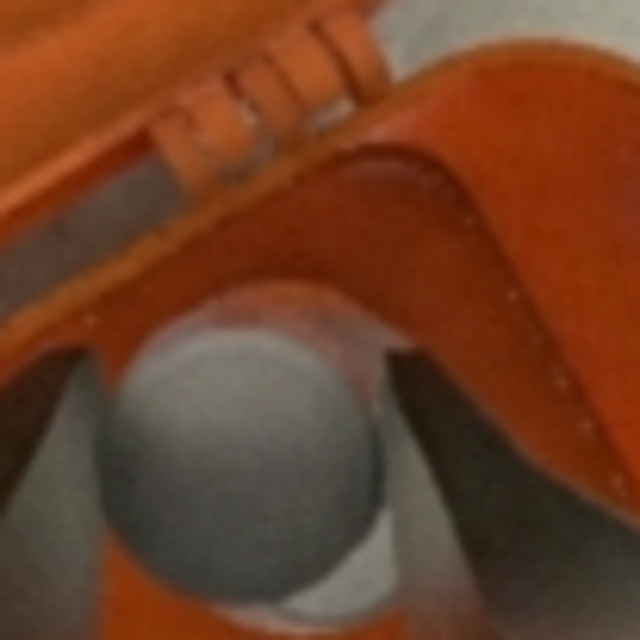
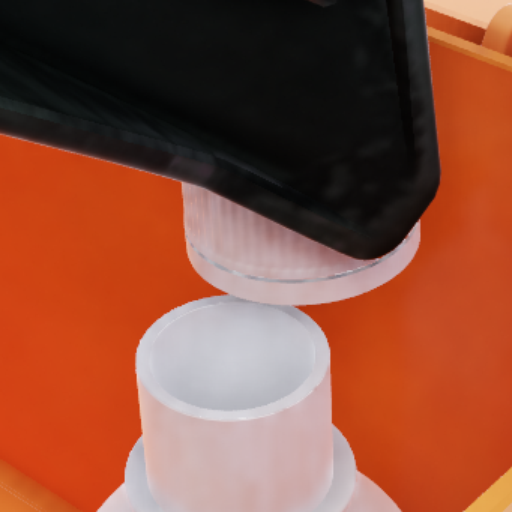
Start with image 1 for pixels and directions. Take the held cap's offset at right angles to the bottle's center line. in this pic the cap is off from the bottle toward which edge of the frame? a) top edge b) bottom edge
a
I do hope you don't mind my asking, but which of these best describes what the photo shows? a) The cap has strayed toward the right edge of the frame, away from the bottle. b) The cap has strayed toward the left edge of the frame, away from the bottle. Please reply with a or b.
b
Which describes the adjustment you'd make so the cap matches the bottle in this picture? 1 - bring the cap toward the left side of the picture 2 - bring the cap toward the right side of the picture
2
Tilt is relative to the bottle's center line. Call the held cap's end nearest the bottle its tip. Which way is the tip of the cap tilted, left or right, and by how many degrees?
Right, 4 degrees
